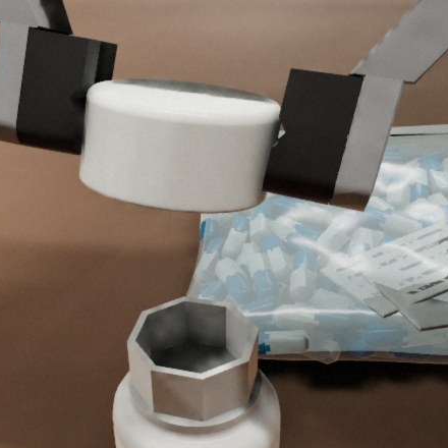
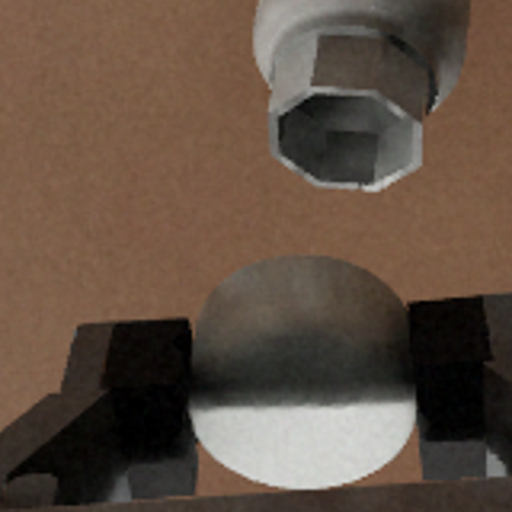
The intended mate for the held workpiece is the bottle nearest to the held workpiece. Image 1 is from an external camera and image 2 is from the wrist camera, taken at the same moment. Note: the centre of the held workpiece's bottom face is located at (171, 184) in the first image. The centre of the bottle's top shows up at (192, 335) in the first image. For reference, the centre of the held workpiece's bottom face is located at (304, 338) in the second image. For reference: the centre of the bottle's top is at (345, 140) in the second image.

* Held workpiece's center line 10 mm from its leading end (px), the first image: (180, 122)
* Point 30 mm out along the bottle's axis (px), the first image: (188, 193)
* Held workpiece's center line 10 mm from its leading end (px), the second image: (302, 390)
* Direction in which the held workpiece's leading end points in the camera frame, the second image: [0.03, -0.59, 0.81]
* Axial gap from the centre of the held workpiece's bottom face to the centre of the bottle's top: 33.1 mm
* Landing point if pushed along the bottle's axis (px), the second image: (332, 152)
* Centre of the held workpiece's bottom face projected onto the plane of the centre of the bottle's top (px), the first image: (178, 343)
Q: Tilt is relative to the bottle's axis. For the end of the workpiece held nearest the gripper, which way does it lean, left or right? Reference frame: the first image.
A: right
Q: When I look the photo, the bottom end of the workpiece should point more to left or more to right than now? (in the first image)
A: right
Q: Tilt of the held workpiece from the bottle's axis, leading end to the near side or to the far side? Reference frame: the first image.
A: Near side
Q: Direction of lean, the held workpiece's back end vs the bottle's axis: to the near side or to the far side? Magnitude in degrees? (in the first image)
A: Far side, 13.0 degrees
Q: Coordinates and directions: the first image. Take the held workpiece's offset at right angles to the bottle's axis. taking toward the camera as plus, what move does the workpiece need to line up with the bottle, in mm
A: -2.2 mm
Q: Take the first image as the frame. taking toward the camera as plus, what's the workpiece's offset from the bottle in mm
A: +2.2 mm
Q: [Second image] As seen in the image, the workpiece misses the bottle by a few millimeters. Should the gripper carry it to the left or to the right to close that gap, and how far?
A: To the right, 1.6 mm
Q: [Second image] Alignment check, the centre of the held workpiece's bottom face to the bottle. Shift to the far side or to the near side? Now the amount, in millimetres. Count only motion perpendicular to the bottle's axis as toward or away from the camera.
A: Near side, 3.1 mm
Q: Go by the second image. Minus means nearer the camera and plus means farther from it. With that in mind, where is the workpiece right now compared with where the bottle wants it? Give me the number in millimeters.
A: +3.1 mm
